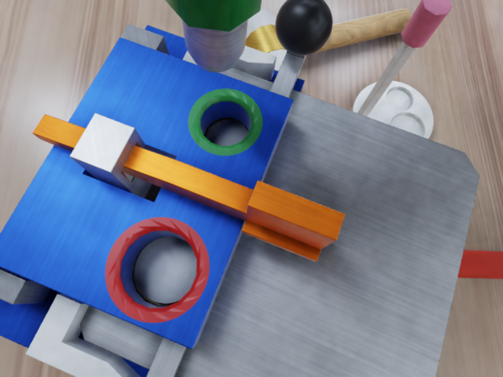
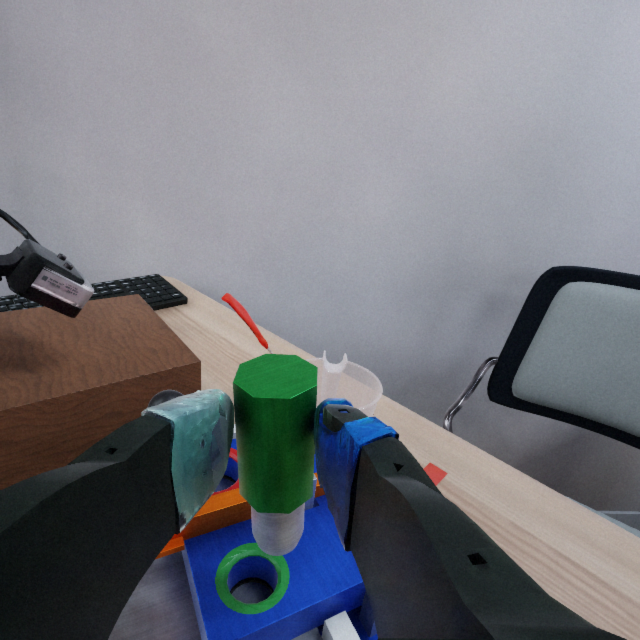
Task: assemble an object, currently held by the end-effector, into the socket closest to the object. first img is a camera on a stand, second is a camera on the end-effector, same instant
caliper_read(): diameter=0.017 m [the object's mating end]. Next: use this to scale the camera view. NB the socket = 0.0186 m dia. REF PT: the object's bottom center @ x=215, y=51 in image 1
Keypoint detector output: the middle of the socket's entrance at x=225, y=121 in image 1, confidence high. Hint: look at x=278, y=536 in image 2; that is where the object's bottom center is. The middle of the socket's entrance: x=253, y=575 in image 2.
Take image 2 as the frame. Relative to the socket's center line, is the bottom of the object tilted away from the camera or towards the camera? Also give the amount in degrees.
0 degrees
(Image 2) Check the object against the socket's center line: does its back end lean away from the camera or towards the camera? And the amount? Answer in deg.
0 degrees
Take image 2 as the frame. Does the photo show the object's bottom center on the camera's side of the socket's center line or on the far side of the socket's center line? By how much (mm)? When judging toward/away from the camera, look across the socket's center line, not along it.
4.7 mm to the camera's side
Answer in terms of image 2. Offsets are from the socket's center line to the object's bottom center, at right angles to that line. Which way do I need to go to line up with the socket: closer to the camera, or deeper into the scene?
Deeper into the scene.
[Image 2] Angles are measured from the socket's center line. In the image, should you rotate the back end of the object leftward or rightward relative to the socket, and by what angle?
Rightward, 4°
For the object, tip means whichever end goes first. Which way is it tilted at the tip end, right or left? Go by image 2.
right
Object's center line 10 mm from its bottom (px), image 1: x=215, y=28
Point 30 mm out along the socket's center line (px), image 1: x=220, y=71
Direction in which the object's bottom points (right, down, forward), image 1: [-0.08, 0.24, 0.97]
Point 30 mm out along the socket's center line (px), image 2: x=257, y=517
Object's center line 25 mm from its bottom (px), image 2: x=277, y=480
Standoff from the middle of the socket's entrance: 27.3 mm
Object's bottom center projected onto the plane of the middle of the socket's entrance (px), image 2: x=272, y=588
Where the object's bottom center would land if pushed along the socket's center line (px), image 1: x=220, y=99
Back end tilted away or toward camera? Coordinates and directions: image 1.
toward
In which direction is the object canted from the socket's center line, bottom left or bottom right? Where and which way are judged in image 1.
Left
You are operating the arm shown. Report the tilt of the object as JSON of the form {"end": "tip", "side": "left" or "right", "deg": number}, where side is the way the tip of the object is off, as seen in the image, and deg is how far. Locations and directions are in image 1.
{"end": "tip", "side": "left", "deg": 3}
